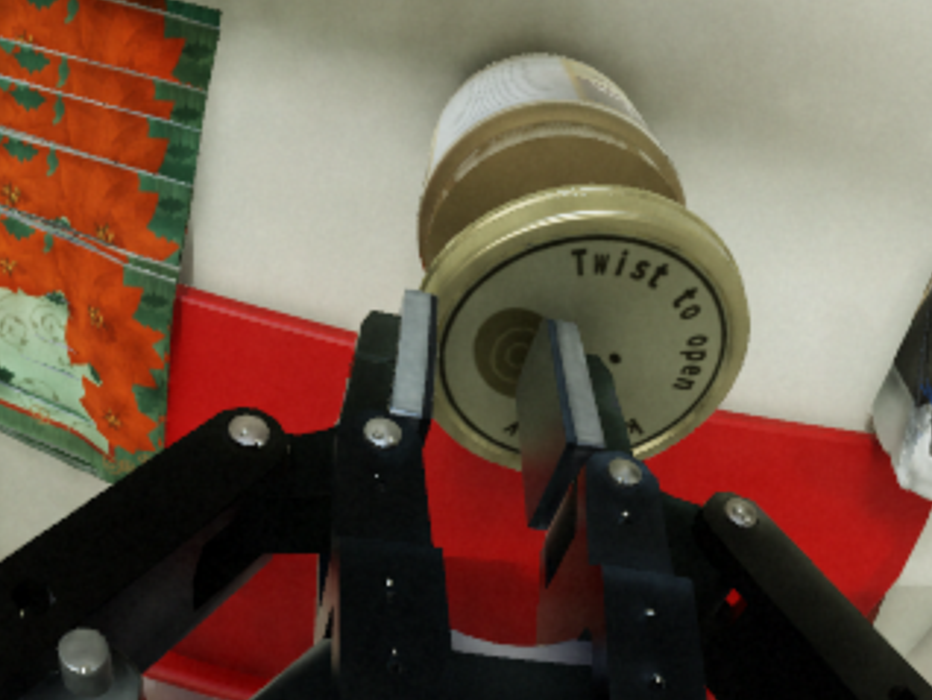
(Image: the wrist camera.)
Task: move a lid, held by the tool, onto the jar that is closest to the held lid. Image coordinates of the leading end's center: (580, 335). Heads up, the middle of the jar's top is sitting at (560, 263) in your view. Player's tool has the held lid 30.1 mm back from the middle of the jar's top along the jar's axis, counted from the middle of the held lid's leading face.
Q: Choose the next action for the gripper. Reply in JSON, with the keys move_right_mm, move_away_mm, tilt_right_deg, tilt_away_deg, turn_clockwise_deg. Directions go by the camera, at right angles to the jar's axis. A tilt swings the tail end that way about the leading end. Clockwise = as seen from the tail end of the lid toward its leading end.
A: {"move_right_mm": -1.1, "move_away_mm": -2.8, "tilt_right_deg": 0, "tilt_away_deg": -6, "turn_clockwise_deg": 0}
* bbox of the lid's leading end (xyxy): [408, 183, 743, 453]
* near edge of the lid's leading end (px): (549, 187)
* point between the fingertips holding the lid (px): (476, 347)
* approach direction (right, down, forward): [-0.02, -0.34, 0.94]
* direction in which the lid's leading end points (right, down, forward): [-0.05, -0.43, 0.90]
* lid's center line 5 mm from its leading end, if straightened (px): (583, 348)
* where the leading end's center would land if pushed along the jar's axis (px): (566, 272)
